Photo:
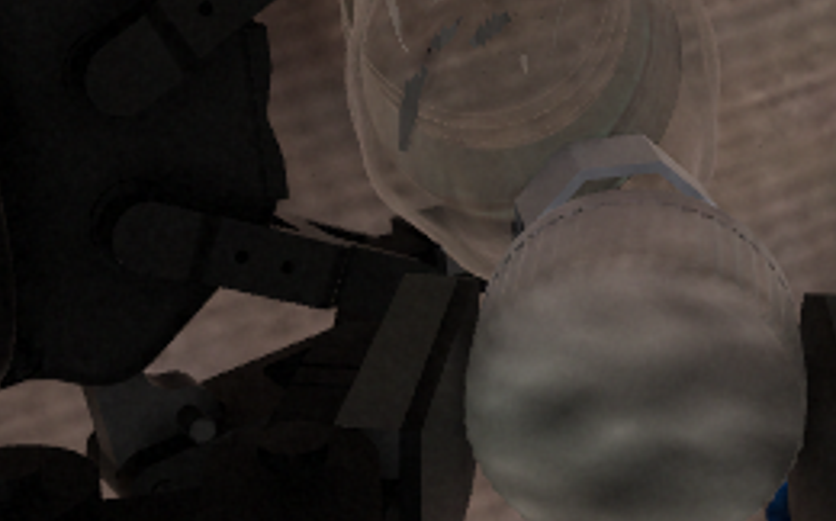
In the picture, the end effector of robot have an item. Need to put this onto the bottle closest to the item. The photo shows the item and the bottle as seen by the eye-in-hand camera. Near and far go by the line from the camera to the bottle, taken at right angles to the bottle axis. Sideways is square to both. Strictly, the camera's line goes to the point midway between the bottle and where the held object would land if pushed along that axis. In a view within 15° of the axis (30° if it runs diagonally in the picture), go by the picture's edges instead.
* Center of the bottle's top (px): (626, 259)
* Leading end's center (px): (638, 332)
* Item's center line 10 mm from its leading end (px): (635, 382)
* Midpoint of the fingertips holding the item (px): (634, 406)
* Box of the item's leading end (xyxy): [481, 187, 795, 466]
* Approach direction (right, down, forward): [-0.15, -0.33, 0.93]
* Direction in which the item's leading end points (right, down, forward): [0.05, -0.43, 0.90]
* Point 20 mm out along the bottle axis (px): (657, 315)
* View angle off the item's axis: 28°
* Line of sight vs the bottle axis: 21°
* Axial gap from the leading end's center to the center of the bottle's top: 0.041 m
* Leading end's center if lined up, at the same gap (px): (695, 387)
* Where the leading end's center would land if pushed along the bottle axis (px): (578, 212)
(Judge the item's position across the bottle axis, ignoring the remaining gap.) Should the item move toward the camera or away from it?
away
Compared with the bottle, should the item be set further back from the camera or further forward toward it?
Further back
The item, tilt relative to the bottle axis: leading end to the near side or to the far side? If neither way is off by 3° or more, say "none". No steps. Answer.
none
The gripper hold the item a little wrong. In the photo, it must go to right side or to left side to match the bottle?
Right side
